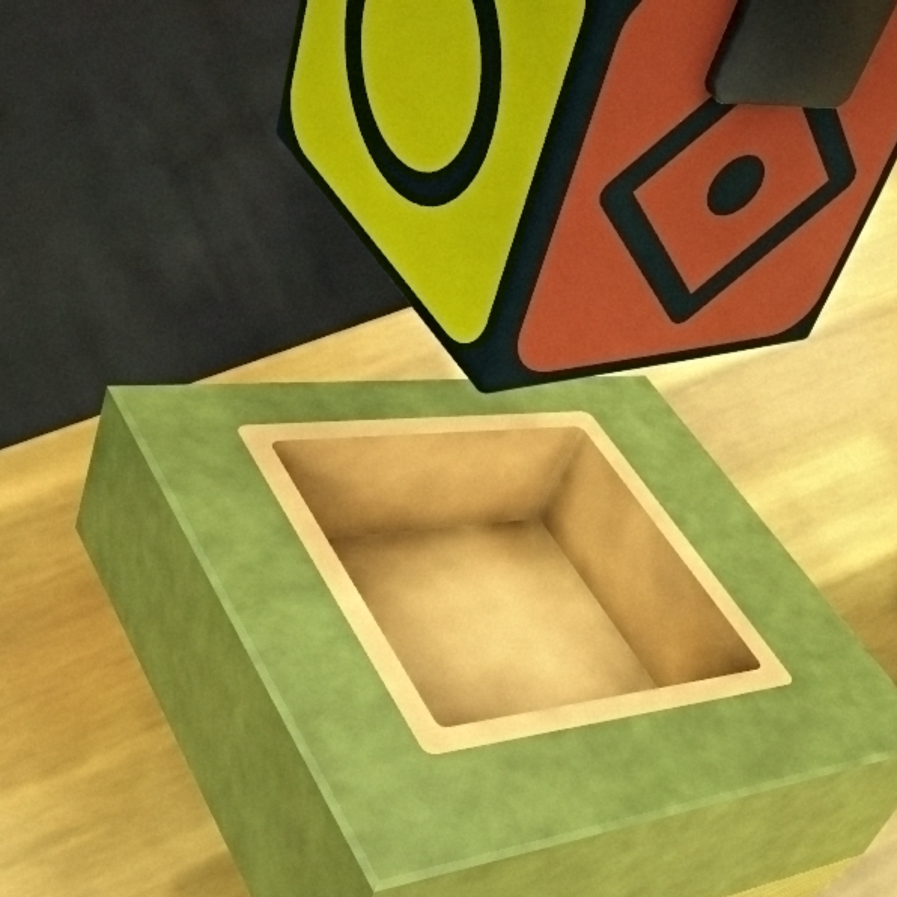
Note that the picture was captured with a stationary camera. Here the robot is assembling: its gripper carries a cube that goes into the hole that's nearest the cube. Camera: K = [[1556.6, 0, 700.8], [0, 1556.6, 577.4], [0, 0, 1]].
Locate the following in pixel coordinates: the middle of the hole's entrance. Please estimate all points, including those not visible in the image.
[520, 556]

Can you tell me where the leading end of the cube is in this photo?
[546, 240]

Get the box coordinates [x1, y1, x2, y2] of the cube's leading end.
[269, 120, 811, 400]

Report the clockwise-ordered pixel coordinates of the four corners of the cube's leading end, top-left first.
[269, 133], [597, 120], [811, 343], [479, 400]

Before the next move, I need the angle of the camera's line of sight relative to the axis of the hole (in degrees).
53

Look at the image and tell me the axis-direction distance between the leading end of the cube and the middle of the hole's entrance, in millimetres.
46

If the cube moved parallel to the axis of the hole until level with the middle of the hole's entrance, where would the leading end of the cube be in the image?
[442, 498]

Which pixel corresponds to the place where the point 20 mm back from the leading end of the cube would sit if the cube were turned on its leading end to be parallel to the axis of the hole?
[600, 106]

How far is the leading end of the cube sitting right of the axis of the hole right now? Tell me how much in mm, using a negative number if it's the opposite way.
-14

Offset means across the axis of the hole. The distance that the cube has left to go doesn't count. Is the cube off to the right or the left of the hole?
It's off to the left.

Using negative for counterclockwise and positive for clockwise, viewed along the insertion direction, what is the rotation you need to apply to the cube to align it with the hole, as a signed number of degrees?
+4°

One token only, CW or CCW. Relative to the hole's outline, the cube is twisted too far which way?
CCW

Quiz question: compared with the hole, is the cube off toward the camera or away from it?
Away from it

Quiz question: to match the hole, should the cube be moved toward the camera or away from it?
Toward it

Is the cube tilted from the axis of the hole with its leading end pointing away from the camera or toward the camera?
Away
